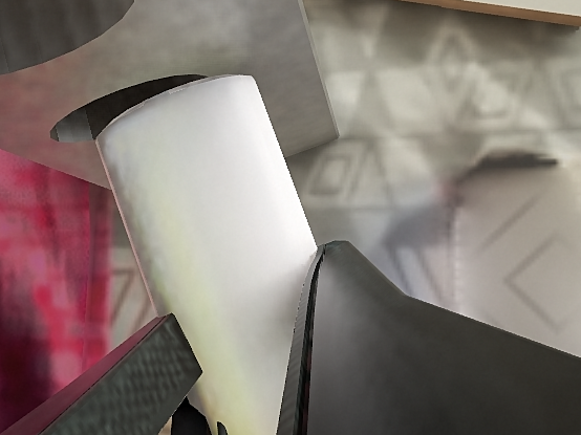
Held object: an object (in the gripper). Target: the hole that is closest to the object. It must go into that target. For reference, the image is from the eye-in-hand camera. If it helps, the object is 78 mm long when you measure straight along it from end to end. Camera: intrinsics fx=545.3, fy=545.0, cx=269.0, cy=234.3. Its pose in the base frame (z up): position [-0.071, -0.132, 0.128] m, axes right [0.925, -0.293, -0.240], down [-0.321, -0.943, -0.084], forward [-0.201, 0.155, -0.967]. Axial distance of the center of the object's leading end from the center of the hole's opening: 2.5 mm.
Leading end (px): [171, 104]
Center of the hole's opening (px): [130, 110]
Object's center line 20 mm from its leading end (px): [217, 232]
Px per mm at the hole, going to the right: 6.7
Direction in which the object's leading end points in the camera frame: [-0.34, -0.94, 0.07]
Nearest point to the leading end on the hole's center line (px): [135, 125]
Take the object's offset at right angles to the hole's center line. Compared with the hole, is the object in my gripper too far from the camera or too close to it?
It's too close to the camera.
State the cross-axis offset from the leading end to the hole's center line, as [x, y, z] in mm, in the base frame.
[-7.1, 0.0, -1.9]
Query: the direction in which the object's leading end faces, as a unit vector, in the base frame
[-0.03, 0.99, 0.10]
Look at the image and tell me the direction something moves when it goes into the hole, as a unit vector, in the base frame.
[0.00, 1.00, 0.00]
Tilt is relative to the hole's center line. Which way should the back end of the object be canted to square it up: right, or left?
It should be canted left.
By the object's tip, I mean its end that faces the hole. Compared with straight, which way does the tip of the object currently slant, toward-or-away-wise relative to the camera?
Toward the camera
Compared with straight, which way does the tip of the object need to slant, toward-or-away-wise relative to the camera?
Away from the camera
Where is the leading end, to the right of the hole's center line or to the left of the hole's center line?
Right
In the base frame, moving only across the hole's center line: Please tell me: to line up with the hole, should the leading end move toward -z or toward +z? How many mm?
-z, 2 mm
